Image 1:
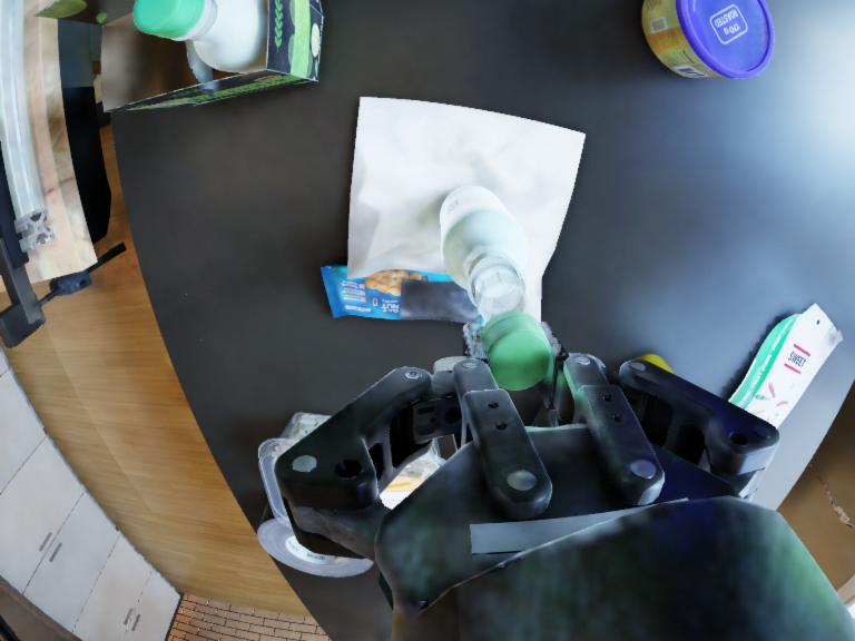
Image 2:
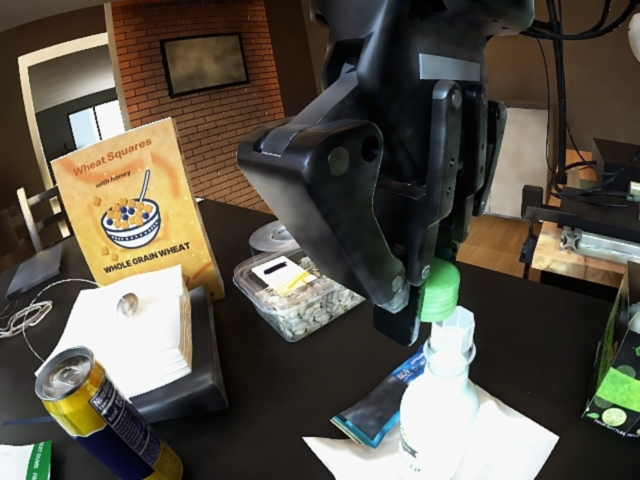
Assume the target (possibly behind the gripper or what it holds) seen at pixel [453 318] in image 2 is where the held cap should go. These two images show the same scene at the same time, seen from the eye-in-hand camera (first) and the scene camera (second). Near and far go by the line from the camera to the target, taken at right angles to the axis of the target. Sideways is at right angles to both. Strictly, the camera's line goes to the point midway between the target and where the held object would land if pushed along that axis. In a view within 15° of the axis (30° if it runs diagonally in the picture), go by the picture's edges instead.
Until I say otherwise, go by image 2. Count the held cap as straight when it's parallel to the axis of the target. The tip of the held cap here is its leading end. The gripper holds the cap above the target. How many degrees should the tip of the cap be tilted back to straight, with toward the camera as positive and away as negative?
+2°
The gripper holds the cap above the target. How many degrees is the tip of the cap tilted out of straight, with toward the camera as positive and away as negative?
-2°
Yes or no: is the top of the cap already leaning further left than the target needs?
no
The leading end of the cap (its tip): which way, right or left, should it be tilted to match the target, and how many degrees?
Right, 3°
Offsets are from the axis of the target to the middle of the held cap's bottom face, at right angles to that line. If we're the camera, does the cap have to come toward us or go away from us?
toward us
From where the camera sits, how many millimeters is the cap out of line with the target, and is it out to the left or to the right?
12 mm, to the left
